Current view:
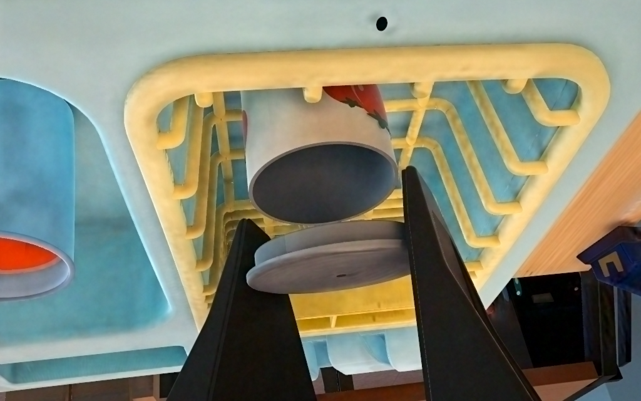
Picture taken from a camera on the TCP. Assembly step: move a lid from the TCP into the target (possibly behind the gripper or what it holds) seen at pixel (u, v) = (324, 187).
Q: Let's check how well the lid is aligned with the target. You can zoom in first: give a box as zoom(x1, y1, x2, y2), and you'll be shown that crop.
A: zoom(110, 20, 470, 380)
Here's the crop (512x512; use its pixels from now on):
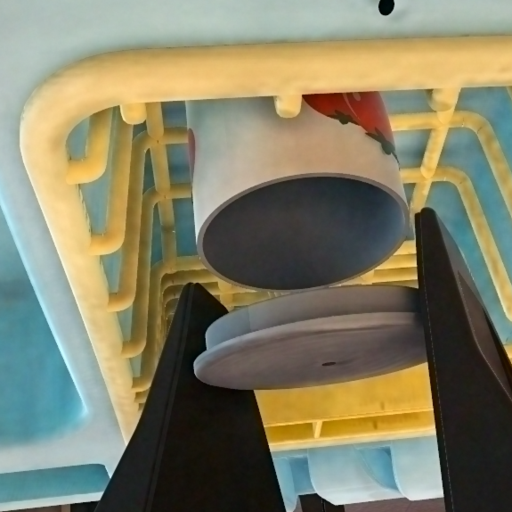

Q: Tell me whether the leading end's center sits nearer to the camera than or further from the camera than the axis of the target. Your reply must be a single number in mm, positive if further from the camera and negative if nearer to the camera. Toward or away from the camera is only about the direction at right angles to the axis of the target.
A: -13.6

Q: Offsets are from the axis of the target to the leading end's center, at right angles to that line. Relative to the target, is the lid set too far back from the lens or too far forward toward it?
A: Too far forward toward the lens, 13.6 mm.

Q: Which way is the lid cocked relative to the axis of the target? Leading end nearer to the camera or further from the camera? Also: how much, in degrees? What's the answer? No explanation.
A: nearer, 13°

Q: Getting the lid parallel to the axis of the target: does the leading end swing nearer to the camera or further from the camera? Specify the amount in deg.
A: further, 13°

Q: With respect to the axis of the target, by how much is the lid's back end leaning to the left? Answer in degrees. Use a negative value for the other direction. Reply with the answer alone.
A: 1

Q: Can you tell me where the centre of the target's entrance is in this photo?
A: x=304, y=237

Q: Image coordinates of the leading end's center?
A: x=322, y=321

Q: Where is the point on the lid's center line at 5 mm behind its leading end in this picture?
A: x=326, y=349

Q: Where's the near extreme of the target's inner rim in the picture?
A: x=293, y=176

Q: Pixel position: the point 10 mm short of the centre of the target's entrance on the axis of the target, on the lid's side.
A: x=310, y=279

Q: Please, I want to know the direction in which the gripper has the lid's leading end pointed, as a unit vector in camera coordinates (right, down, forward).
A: [-0.13, -0.94, 0.33]

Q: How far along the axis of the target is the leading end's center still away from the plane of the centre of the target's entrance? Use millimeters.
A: 26.8 mm

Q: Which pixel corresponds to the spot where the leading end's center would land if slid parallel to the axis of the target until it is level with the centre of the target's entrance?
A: x=302, y=198

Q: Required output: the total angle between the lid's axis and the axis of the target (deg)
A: 13°
